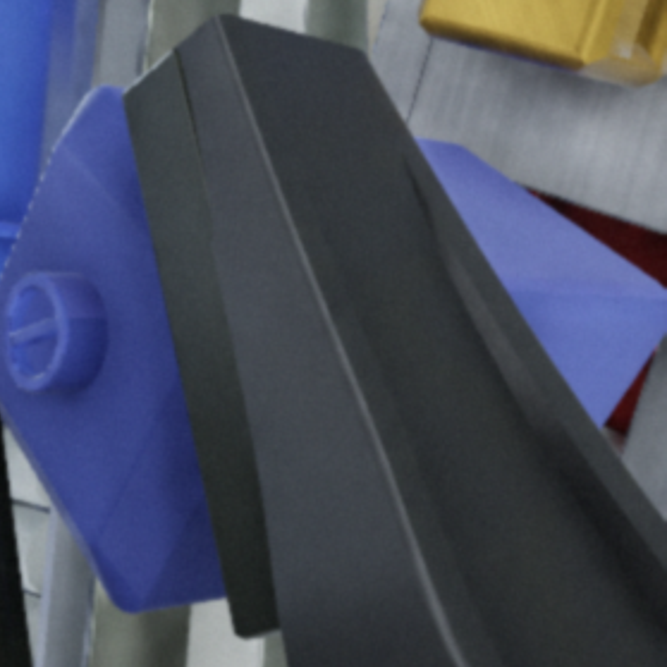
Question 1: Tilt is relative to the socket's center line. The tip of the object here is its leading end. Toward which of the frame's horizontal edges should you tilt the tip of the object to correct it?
Toward the top edge
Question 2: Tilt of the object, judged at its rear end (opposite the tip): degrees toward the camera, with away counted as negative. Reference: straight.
-10°
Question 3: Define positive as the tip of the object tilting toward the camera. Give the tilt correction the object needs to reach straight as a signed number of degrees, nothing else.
-10
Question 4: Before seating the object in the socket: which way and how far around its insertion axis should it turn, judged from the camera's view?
counterclockwise 14°
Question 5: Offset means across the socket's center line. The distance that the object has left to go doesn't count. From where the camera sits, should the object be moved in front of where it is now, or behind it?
behind
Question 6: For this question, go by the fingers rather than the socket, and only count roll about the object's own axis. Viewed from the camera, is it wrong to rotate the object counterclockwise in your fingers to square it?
Yes
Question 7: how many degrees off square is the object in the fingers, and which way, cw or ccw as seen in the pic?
32° ccw
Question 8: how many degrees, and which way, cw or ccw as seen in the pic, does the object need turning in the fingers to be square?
32° cw
